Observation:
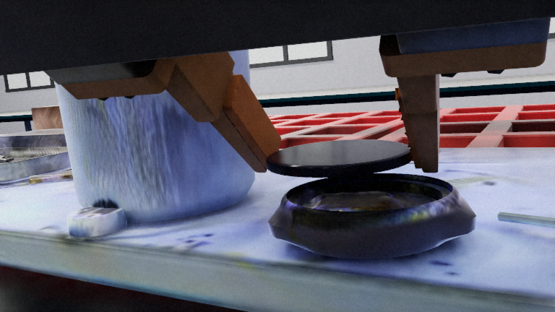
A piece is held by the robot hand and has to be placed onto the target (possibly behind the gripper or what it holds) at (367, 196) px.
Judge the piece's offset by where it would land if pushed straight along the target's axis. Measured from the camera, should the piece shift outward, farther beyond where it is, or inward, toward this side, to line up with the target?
Inward
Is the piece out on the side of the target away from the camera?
Yes
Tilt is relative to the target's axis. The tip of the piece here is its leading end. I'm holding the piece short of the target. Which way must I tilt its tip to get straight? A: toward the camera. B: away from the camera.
A
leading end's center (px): (338, 160)
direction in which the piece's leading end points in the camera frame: [0.09, 0.98, 0.18]
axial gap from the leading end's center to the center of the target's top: 8.1 mm
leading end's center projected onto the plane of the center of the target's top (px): (340, 186)
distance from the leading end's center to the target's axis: 16.9 mm
